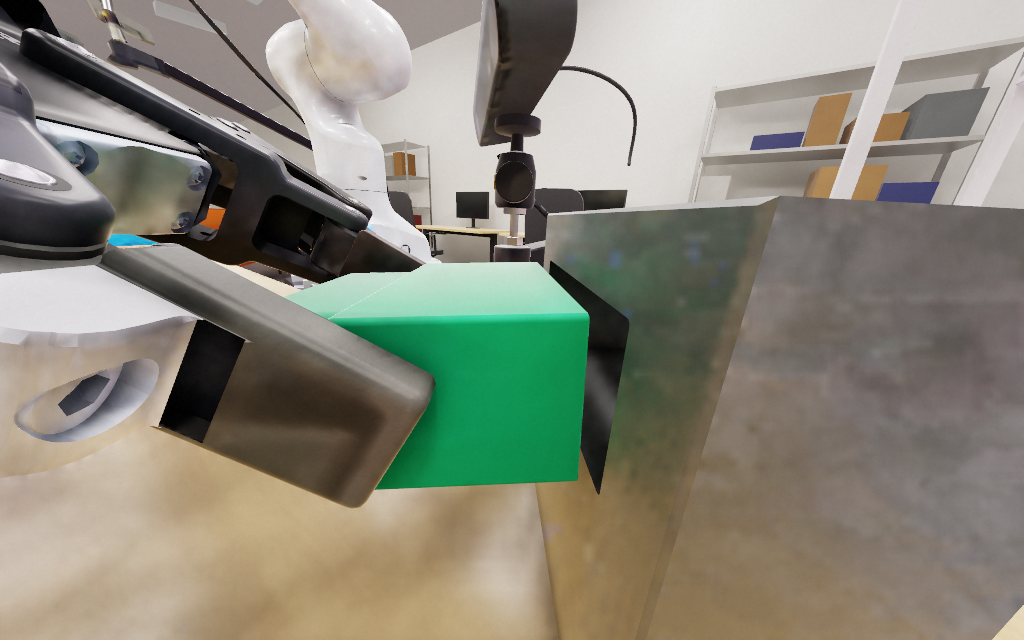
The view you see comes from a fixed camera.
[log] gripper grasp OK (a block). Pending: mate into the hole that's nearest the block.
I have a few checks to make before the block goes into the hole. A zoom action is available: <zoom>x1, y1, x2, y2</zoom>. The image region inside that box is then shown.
<zoom>370, 130, 860, 620</zoom>
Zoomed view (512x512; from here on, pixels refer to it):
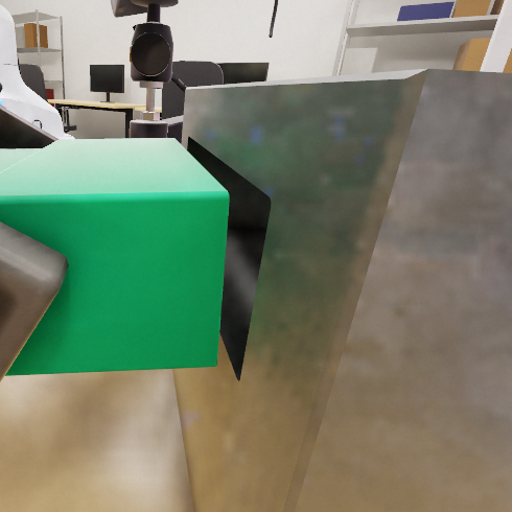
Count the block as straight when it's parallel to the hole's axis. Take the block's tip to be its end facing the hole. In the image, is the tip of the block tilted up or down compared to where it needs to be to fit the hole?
up
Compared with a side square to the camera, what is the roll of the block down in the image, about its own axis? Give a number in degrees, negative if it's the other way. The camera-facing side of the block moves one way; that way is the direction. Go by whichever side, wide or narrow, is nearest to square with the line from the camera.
21.3
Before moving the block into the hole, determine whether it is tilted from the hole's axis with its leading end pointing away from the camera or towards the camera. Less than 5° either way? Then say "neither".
neither
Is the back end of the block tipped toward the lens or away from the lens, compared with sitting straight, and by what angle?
Away from the lens, 1.7°
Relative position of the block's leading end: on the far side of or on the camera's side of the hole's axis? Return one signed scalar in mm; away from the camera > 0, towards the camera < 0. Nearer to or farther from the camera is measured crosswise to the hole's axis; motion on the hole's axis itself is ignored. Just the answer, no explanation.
-0.1
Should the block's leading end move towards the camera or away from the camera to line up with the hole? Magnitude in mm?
away, 0.1 mm
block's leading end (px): [188, 216]
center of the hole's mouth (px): [205, 219]
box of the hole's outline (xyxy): [180, 135, 272, 384]
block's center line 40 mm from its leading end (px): [25, 220]
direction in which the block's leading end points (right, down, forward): [1.00, -0.02, 0.04]
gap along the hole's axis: 4.2 mm
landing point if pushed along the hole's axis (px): [205, 216]
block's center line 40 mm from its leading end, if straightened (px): [23, 212]
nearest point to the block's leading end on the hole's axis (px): [188, 219]
